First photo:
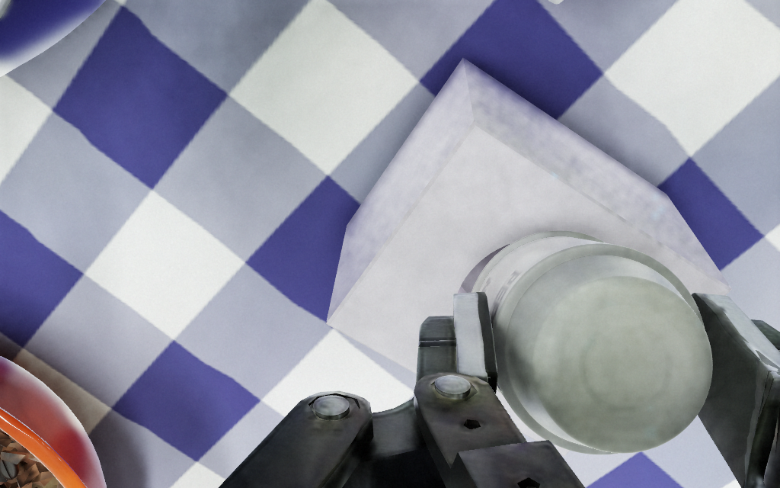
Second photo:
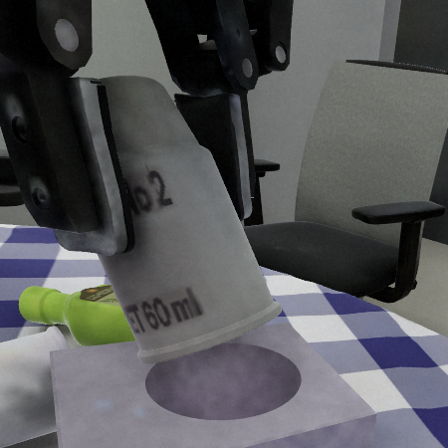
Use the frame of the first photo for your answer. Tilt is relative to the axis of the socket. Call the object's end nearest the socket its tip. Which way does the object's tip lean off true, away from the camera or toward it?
Away
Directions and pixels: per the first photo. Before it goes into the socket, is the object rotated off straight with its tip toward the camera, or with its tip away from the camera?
It's rotated with its tip away from the camera.
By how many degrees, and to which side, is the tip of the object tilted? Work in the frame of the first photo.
6° to the left
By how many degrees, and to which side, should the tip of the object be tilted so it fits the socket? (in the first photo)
6° to the right
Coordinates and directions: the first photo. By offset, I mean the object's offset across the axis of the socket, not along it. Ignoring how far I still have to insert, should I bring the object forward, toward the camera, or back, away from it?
I should bring it back.
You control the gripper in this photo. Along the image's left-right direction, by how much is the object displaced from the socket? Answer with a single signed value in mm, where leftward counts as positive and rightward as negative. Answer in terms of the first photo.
-4 mm
